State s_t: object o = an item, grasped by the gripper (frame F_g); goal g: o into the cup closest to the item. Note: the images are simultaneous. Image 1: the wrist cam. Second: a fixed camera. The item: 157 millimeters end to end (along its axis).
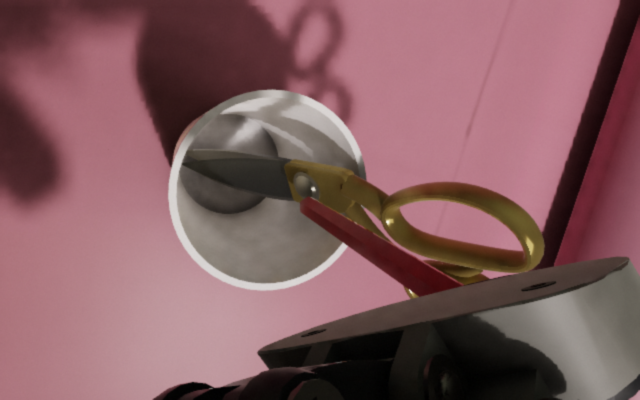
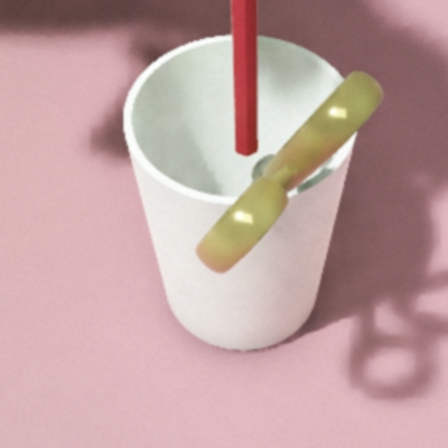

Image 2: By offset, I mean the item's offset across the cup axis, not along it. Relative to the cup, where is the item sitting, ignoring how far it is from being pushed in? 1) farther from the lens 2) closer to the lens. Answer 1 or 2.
2

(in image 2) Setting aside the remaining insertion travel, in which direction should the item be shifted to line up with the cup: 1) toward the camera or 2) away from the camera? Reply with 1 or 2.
2

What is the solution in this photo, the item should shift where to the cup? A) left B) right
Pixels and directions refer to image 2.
A

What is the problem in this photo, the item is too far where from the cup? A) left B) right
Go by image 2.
B

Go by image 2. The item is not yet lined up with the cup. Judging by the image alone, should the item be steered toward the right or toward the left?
Toward the left
